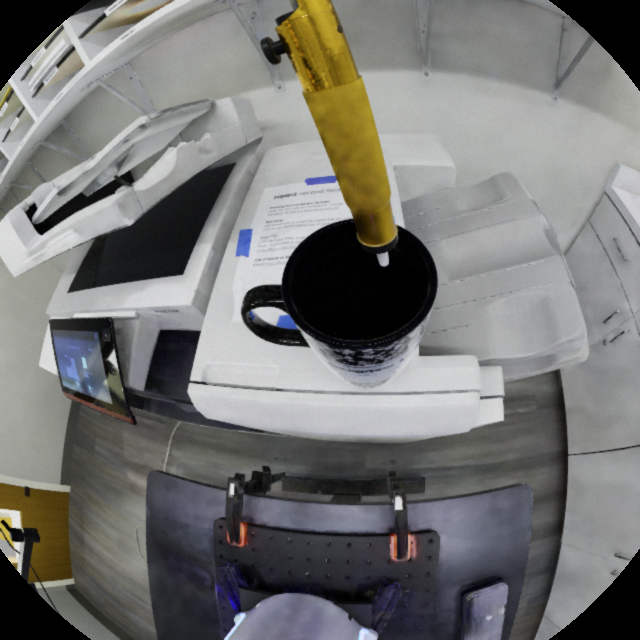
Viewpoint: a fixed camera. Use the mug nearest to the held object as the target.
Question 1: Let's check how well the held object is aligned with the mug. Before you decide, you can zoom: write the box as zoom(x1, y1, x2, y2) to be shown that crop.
zoom(230, 120, 540, 430)
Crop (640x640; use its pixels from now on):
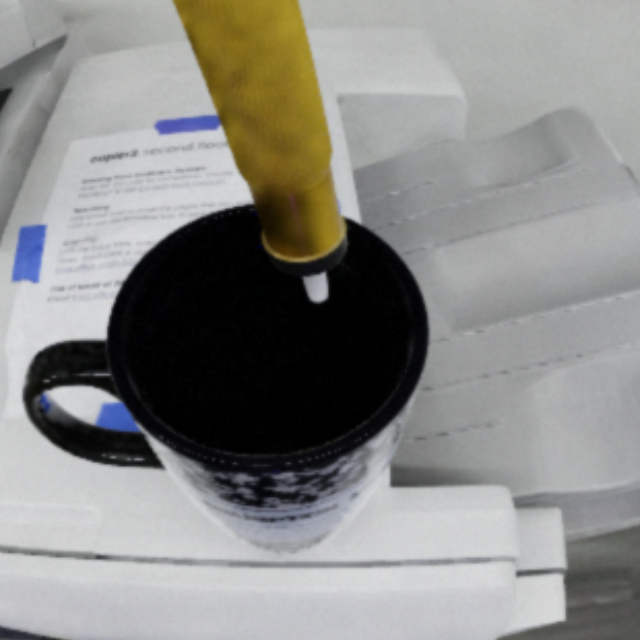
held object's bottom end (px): [318, 295]
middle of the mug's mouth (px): [264, 313]
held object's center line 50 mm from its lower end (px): [279, 138]
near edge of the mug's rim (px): [267, 456]
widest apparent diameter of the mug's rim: 298 px
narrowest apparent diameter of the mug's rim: 246 px
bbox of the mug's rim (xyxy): [120, 208, 416, 456]
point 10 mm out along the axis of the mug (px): [261, 289]
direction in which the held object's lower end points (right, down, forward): [0.33, 0.46, 0.82]
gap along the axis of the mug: 1.6 mm
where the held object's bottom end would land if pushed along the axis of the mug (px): [318, 298]
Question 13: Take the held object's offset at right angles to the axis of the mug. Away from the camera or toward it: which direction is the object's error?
Away from the camera.
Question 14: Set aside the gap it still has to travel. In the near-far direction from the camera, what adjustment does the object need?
Move it nearer the camera.
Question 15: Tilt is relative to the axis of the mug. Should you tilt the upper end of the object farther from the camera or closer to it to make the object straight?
closer
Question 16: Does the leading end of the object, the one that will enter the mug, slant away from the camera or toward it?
toward
